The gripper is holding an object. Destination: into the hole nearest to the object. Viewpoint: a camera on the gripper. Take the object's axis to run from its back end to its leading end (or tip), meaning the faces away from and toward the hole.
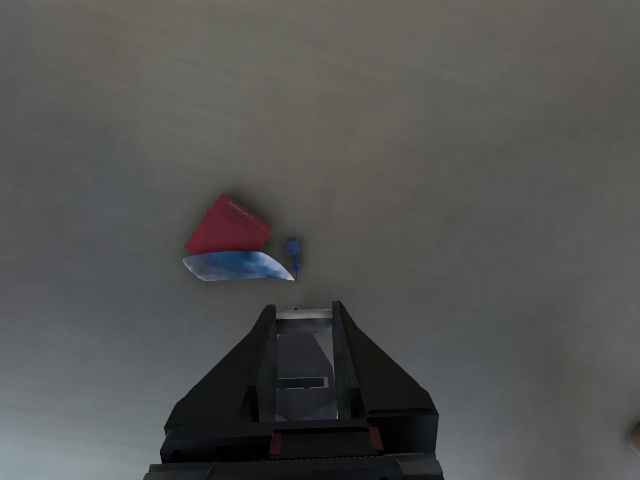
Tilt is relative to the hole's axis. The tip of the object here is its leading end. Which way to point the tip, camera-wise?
Toward the camera.
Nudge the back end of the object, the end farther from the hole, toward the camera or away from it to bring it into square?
Away from it
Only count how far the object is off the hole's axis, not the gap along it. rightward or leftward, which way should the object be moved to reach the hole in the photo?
leftward
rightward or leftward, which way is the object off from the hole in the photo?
rightward
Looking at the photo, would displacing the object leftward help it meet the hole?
Yes
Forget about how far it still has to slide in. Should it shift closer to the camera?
Yes
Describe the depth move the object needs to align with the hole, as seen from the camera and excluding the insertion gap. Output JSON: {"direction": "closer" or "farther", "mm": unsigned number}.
{"direction": "closer", "mm": 4.6}
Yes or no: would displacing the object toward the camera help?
Yes
